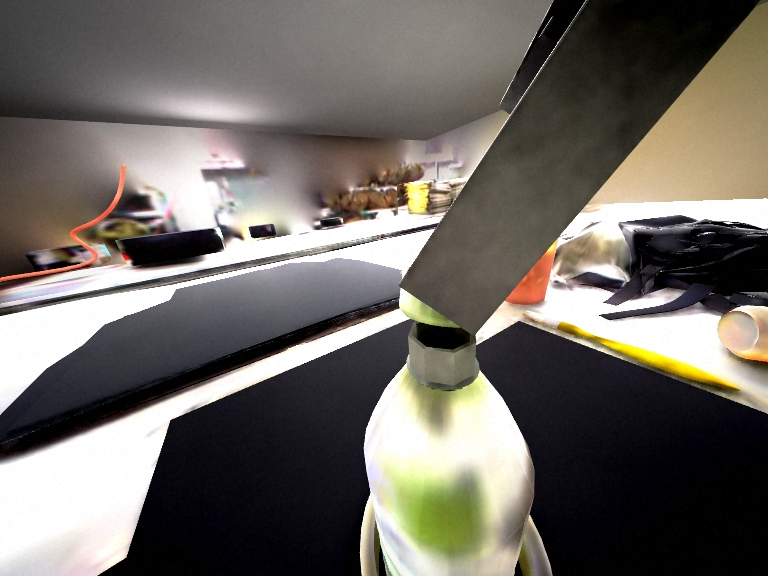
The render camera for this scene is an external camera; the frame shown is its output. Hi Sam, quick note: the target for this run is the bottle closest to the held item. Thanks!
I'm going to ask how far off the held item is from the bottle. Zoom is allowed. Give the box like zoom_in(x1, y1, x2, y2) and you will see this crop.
zoom_in(370, 250, 520, 400)
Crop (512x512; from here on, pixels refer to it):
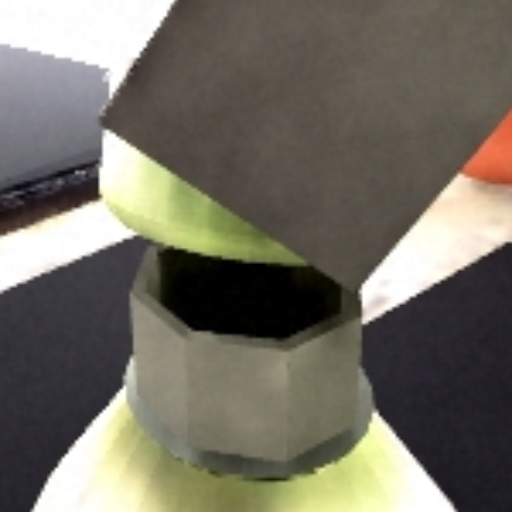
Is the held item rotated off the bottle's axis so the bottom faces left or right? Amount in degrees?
Left, 6 deg
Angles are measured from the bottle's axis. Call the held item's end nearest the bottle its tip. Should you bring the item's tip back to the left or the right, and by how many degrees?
The right, 6°
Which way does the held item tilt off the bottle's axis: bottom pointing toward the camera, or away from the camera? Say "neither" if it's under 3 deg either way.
Toward
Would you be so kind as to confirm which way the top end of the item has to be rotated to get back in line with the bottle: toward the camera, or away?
Toward
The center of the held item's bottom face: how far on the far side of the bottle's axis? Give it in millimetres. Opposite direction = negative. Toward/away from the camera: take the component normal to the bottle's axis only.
3
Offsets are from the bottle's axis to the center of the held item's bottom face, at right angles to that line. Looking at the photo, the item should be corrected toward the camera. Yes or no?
Yes
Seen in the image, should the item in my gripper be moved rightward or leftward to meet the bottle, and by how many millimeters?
Rightward, 1 mm
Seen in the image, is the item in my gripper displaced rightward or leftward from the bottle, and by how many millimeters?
Leftward, 1 mm
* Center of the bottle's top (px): [245, 279]
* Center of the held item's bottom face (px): [237, 220]
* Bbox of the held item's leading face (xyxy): [102, 186, 383, 268]
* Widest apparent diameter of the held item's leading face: 285 px
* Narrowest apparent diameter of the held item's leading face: 73 px
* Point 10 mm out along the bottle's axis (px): [245, 190]
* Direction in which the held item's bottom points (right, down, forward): [-0.07, 0.98, 0.17]
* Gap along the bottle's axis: 5 mm
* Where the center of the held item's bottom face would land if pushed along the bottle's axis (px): [237, 264]
